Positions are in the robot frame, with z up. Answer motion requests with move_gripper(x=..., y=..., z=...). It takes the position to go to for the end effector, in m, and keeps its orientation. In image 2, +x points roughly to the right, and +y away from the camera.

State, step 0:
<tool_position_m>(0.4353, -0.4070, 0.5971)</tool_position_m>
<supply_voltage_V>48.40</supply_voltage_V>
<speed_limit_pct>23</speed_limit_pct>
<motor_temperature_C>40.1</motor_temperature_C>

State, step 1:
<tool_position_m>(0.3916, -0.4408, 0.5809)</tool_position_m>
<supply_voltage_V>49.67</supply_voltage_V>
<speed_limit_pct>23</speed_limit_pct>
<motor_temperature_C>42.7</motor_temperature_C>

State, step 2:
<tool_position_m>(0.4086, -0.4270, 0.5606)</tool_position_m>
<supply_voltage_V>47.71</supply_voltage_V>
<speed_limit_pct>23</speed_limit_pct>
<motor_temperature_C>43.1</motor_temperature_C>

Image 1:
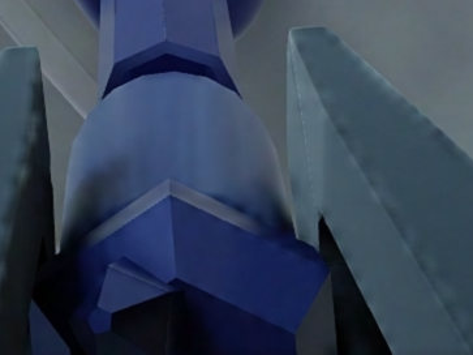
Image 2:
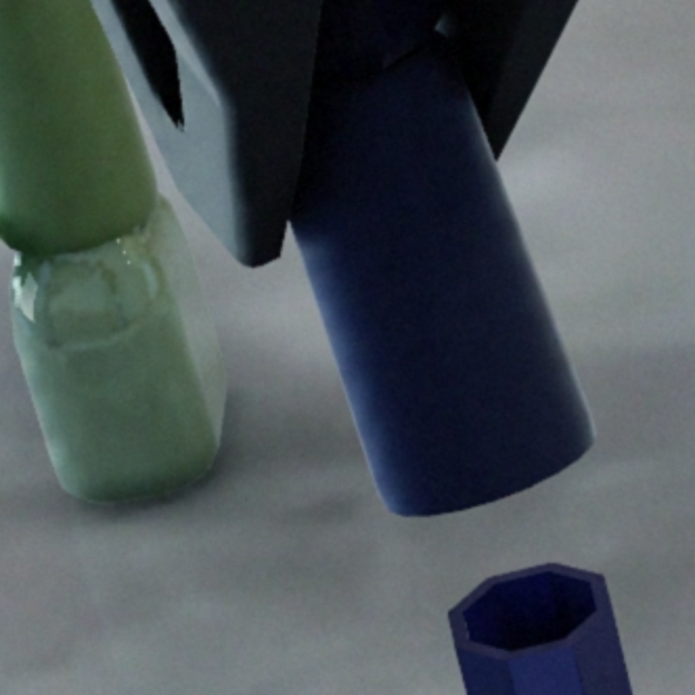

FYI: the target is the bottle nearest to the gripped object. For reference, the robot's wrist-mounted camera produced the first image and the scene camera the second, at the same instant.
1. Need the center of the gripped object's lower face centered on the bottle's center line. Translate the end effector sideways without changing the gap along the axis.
move_gripper(x=0.4088, y=-0.4275, z=0.5606)
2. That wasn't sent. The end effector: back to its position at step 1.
move_gripper(x=0.3916, y=-0.4408, z=0.5809)
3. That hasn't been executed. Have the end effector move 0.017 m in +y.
move_gripper(x=0.4086, y=-0.4100, z=0.5606)
